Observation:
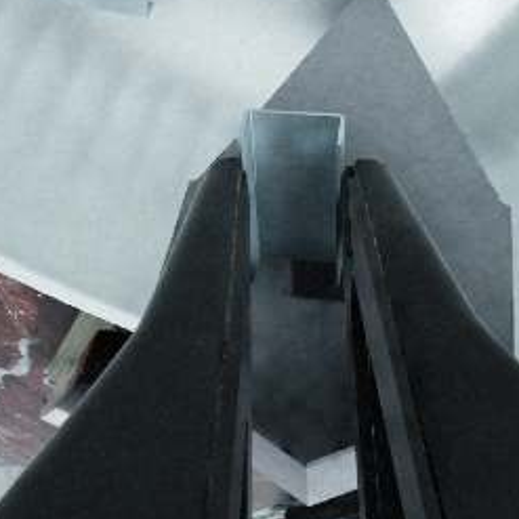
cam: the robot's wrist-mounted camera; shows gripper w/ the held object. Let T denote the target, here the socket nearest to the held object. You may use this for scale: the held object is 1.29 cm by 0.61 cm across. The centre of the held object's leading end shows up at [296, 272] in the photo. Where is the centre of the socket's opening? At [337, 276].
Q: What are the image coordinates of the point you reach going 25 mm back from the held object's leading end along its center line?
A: [292, 152]
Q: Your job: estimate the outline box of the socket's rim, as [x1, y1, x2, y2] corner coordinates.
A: [280, 247, 391, 305]
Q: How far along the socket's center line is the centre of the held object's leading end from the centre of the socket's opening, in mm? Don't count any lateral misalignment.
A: 2.1 mm
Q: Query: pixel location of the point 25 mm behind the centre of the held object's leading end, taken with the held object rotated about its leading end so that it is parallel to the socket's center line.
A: [291, 176]
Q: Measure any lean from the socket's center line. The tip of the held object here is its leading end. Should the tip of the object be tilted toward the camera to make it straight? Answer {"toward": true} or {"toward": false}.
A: {"toward": false}
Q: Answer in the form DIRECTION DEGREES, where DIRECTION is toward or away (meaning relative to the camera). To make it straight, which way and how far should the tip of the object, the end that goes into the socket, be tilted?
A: away 10
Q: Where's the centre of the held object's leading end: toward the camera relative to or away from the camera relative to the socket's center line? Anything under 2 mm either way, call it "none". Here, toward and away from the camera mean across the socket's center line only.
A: none
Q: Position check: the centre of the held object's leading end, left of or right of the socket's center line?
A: Left
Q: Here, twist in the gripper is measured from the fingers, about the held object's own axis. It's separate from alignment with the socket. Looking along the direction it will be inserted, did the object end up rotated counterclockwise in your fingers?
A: No
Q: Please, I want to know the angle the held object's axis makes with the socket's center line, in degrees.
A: 10 degrees
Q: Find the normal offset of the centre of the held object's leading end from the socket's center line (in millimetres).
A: 6.0 mm
